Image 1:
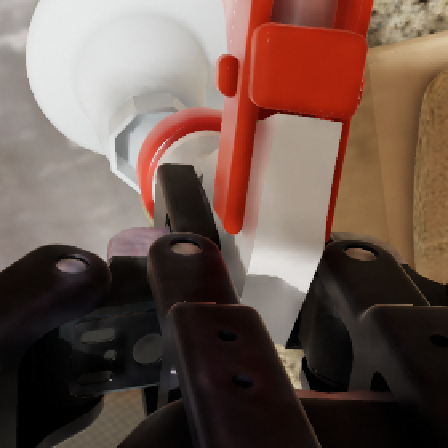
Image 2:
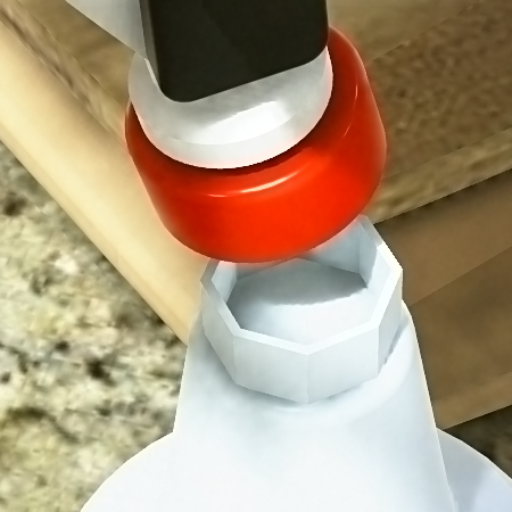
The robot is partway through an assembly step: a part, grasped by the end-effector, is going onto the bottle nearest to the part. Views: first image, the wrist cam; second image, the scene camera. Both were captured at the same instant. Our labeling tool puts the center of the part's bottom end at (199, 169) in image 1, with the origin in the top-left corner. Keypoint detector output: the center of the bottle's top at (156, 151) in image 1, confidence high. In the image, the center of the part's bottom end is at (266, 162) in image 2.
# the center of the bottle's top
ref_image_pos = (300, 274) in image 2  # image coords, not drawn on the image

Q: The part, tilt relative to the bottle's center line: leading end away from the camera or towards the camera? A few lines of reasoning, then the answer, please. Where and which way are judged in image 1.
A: If it were straight, the part would be seen about 27° from end-on
It's seen about 16° from end-on
Its rear end leans 27 - 16 = 11° towards the camera, so its leading end points away from the camera
Answer: away
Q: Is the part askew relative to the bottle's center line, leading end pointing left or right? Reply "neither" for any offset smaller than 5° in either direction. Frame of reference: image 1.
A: neither
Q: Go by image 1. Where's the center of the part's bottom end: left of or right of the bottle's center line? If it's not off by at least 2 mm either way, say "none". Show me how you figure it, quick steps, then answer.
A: Leading end at (199, 169), bottle at (156, 151)
Gap along the axis ≈ 13.3 mm
Pushed straight on, it lands at (192, 148)
Its miss has a component of 35.4 px right
Scale that way ≈ 3.62 px/mm
Offset = 35.4 / 3.62 = 9.8 mm
Answer: right
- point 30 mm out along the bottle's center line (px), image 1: (167, 201)
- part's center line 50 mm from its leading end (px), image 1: (236, 226)
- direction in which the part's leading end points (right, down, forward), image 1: [0.02, -0.18, 0.98]
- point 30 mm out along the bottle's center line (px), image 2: (298, 129)
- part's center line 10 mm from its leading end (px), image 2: (250, 118)
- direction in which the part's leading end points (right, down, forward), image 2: [0.29, 0.53, 0.80]
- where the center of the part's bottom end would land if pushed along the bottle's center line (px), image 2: (268, 225)
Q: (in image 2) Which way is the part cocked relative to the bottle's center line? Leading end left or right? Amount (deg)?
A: right, 12°
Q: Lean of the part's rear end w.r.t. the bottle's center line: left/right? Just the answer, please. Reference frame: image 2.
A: left
